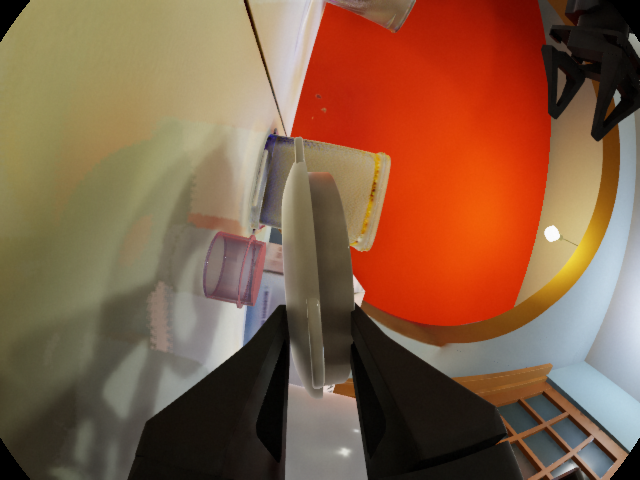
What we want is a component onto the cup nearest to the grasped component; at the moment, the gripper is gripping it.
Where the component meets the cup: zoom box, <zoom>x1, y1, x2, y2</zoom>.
<zoom>130, 160, 390, 420</zoom>
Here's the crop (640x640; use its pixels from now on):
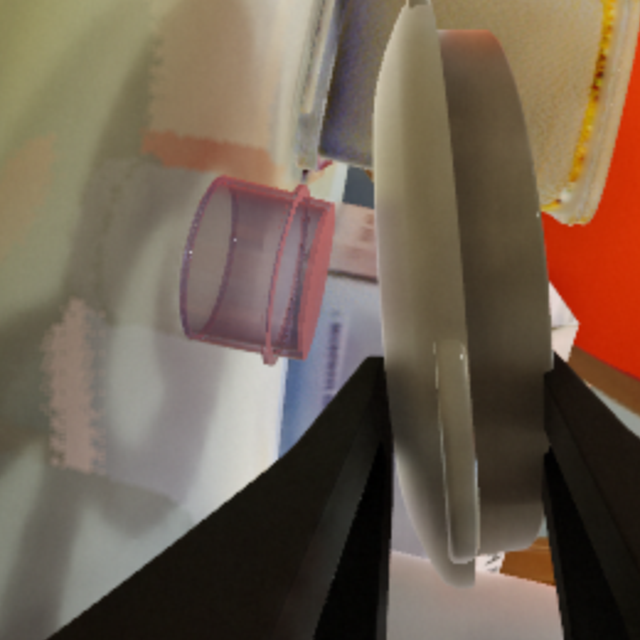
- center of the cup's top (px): (319, 281)
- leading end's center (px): (390, 297)
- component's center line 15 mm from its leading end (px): (451, 293)
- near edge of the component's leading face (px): (377, 300)
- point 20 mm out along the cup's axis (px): (398, 297)
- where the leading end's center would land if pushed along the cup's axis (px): (317, 283)
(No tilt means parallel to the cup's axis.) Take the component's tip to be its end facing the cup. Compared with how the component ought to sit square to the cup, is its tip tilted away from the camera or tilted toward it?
Away from the camera
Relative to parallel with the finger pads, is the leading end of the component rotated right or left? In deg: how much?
85° left
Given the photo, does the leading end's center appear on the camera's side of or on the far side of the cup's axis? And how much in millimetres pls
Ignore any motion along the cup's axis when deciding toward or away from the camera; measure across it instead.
Hard to tell from this view: probably between 26.0 mm to the camera's side and 1.0 mm to the far side. A closer look or another angle would help.
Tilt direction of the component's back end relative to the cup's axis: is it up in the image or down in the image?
up
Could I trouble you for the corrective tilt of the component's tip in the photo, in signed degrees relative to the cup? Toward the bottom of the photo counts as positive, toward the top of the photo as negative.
-14°
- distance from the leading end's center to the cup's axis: 3.9 mm
